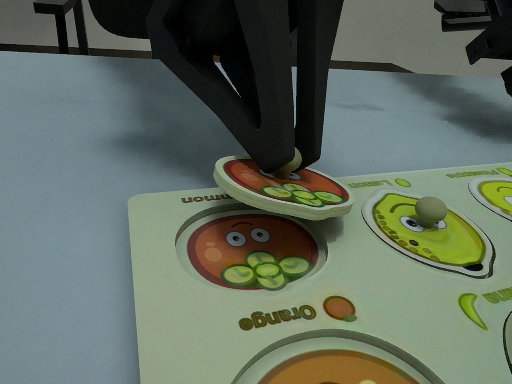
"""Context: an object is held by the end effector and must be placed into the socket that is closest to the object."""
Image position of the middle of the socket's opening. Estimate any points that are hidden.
(252, 239)
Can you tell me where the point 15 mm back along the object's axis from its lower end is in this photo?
(295, 150)
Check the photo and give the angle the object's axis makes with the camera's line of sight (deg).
71 degrees
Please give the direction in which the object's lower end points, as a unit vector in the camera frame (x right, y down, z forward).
[-0.24, 0.90, 0.36]
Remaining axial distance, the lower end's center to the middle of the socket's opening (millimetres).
13.9 mm
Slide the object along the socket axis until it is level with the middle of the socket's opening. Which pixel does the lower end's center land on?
(278, 218)
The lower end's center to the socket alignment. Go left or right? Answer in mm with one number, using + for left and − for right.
8.4
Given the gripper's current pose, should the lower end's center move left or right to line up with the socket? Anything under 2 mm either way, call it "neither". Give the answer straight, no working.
left
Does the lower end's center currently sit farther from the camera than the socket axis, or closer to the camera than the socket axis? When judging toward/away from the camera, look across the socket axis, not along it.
farther
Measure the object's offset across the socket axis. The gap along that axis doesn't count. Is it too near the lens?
No
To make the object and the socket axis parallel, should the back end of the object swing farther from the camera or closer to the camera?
closer
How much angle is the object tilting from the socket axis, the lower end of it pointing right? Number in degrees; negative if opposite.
-7
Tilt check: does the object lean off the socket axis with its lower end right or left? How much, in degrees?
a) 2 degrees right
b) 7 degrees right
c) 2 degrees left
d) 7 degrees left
d
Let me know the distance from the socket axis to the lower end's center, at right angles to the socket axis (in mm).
17.7 mm
